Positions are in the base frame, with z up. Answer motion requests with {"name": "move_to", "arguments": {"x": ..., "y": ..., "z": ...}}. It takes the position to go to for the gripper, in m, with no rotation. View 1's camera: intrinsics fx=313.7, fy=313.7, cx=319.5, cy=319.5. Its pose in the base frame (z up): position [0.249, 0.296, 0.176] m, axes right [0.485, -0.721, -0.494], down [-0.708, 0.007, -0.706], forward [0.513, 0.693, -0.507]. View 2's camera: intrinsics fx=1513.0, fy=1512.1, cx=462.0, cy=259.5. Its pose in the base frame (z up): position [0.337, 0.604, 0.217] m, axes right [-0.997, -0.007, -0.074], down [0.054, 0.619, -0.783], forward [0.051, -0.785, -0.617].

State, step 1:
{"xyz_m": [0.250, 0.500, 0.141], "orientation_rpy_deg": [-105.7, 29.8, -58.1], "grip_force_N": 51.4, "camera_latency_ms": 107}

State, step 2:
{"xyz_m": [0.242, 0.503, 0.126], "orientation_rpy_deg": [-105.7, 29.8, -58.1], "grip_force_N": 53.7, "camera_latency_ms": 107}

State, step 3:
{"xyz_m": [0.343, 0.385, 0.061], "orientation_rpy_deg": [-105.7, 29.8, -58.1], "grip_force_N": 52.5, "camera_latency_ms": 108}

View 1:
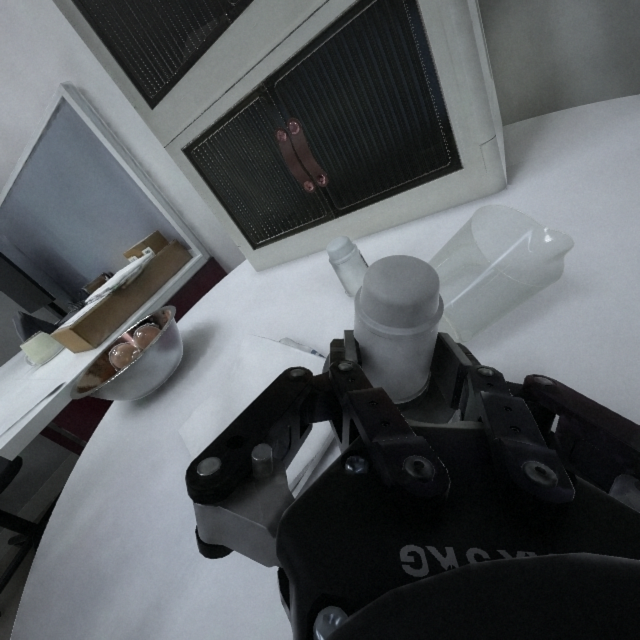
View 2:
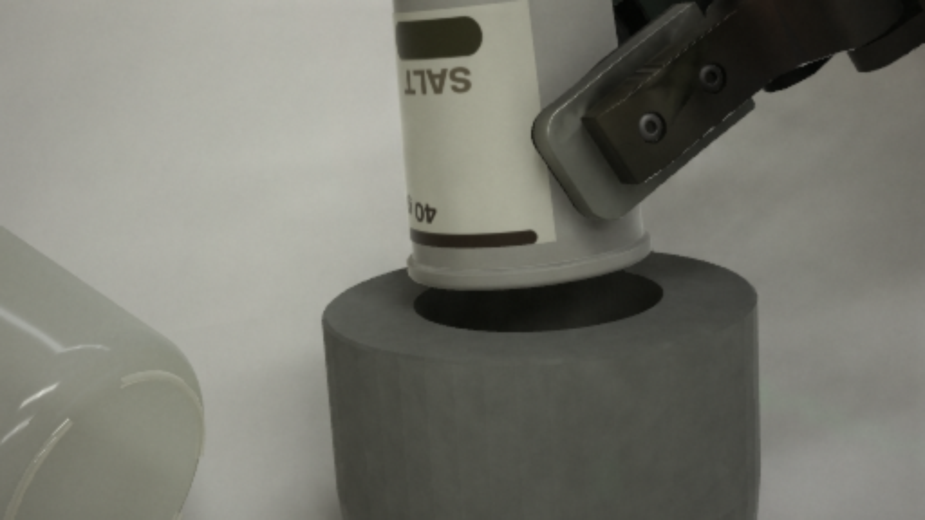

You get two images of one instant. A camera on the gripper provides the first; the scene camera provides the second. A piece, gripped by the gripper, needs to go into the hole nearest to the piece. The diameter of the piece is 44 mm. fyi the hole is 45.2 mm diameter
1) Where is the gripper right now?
[0.343, 0.385, 0.061]

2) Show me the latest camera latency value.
108 ms

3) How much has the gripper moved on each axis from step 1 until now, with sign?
[0.093, -0.115, -0.080]
